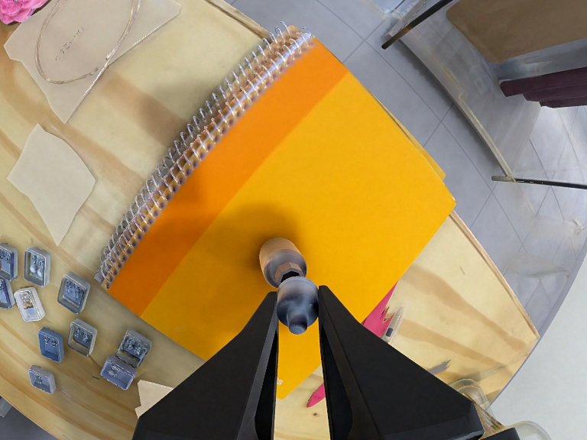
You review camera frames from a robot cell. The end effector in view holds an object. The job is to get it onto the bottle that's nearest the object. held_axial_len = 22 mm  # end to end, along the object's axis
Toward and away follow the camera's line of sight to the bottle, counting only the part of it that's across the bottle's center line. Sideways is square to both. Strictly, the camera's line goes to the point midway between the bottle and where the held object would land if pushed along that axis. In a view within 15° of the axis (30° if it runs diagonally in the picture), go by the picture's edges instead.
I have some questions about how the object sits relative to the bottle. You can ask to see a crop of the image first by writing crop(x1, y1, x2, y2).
crop(240, 240, 340, 340)
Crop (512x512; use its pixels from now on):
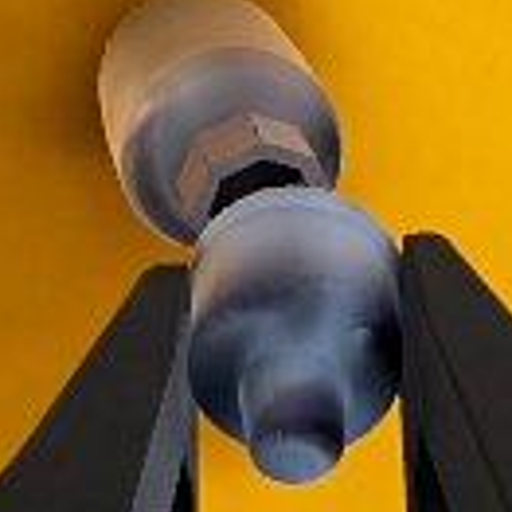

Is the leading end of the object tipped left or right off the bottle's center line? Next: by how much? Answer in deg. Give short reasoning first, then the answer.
Leading end at [297, 279]
20 mm back along its center line: [297, 439]
If it were straight, that would be at [361, 404]
The difference has a component of 72.8 px left
At about 15.32 px/mm, that's 72.8 / 15.32 = 4.8 mm
Its tail end leans asin(4.8 / 20) = 14° that way, so its leading end points right
Final answer: right, 14°

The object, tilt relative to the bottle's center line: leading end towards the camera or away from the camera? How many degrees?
towards, 2°
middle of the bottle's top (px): [264, 212]
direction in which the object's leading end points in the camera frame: [0.01, -0.30, 0.95]
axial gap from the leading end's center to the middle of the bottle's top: 12.6 mm
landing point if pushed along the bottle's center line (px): [267, 219]
